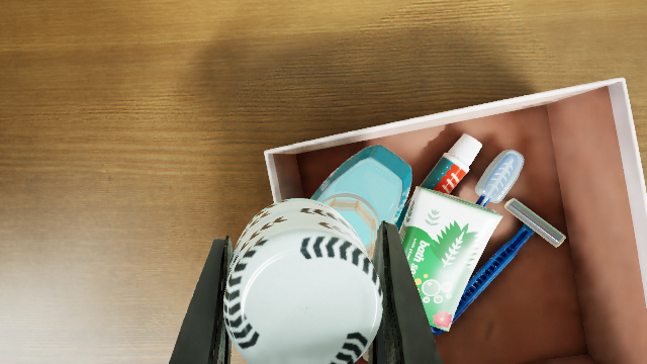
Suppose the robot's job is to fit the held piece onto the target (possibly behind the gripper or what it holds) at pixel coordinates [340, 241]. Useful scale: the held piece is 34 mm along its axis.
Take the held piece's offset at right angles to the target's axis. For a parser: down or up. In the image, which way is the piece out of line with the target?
up

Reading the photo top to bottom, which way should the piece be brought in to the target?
Toward the bottom

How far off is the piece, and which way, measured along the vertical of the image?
3.6 mm toward the top

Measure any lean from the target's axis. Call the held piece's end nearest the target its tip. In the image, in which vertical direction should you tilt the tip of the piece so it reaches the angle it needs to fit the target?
Down

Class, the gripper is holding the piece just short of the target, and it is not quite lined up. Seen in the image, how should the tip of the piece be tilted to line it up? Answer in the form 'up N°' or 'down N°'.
down 3°

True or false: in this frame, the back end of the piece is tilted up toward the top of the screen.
False

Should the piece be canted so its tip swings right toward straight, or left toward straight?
Right

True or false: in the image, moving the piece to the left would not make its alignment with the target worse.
False

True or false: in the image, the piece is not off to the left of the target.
False

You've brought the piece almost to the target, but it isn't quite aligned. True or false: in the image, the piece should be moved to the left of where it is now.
False
